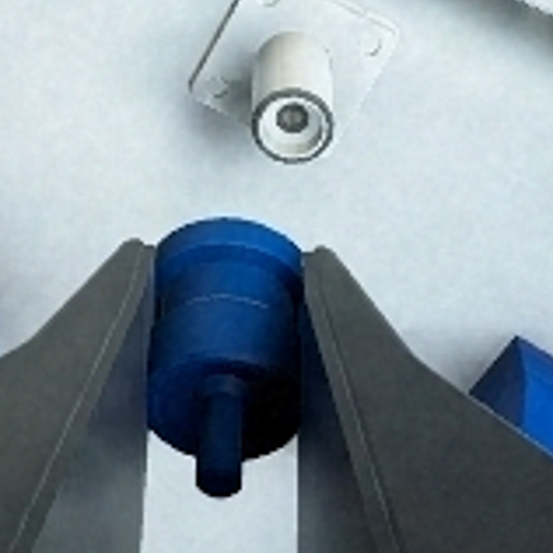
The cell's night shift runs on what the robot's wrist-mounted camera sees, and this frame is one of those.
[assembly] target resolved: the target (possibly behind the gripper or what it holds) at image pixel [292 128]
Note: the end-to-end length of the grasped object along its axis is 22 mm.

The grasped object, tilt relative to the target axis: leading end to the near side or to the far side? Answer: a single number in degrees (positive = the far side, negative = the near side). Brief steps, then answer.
If it were straight, the grasped object would be seen about 31° from end-on
It's seen about 46° from end-on
Its back end leans 46 - 31 = 15° to the far side, so its leading end points to the near side
Final answer: -15
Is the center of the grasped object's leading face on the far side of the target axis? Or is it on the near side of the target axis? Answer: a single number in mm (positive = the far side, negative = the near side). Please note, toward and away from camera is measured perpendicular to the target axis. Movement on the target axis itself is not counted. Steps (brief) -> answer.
Leading end at [228, 274], target at [292, 128]
Gap along the axis ≈ 23.9 mm
Pushed straight on, it lands at [236, 149]
Its miss has a component of 23.1 px to the far side
Scale that way ≈ 8.86 px/mm
Offset = 23.1 / 8.86 = 2.6 mm
Final answer: 2.6
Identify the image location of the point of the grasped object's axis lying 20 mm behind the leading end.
[219, 463]
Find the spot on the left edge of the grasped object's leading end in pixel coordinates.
[146, 270]
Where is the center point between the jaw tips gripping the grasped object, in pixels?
[235, 313]
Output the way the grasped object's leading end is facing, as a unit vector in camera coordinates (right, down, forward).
[0.08, -0.54, 0.84]
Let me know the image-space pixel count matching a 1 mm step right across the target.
9.9
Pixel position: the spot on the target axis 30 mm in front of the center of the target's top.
[294, 289]
